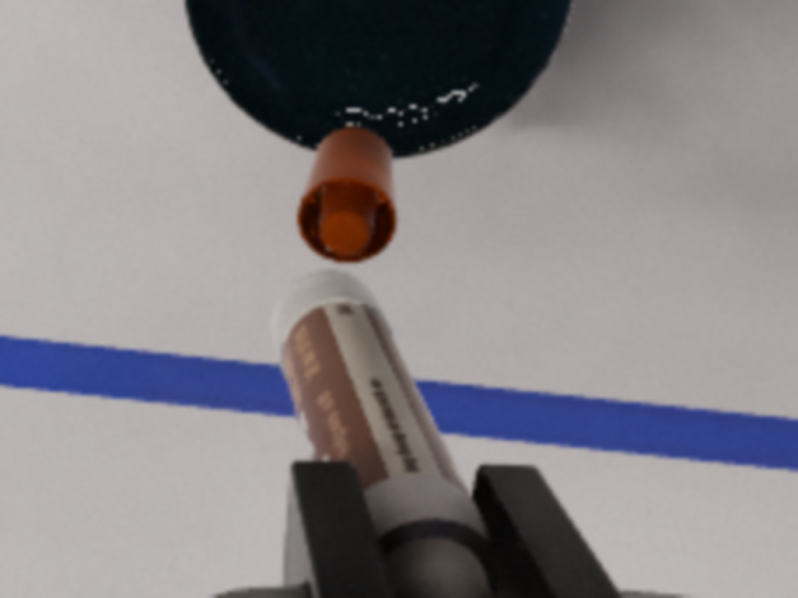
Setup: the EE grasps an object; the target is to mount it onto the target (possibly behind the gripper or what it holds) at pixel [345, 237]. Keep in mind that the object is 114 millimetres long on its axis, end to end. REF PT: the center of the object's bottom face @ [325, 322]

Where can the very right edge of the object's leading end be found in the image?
[379, 325]

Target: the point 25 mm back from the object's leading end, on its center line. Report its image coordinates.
[345, 374]

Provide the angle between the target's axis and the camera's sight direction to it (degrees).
31

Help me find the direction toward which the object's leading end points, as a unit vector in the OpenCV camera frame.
[-0.06, -0.36, 0.93]

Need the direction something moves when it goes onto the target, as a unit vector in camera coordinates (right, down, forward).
[0.11, -0.60, 0.79]

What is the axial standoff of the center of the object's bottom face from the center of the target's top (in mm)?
27

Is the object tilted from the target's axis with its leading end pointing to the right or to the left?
left

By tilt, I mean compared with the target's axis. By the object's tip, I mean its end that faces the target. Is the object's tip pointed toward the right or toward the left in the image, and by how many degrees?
Toward the left, 9°

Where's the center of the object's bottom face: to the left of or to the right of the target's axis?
left

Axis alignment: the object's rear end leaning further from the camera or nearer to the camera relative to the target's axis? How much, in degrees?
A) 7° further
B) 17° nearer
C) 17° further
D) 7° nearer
B

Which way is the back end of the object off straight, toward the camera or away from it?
Toward the camera, by 17°.

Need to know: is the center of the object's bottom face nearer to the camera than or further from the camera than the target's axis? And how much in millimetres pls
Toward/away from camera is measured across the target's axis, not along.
0 mm
